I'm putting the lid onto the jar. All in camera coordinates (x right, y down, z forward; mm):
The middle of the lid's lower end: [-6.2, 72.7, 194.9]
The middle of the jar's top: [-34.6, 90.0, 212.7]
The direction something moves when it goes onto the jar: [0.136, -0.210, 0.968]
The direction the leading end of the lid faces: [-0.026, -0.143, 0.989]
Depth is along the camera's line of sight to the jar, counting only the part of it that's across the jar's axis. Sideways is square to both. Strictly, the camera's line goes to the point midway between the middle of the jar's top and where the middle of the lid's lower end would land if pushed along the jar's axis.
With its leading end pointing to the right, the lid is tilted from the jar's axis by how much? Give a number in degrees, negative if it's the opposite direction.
-7.4
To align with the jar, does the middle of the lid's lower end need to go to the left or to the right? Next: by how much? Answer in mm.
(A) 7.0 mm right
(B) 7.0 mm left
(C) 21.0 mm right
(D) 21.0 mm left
D
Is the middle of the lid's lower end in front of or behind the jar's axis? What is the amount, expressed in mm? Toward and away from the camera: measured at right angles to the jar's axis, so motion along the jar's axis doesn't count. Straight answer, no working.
In front, 29.8 mm
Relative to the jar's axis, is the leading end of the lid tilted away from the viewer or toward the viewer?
Away
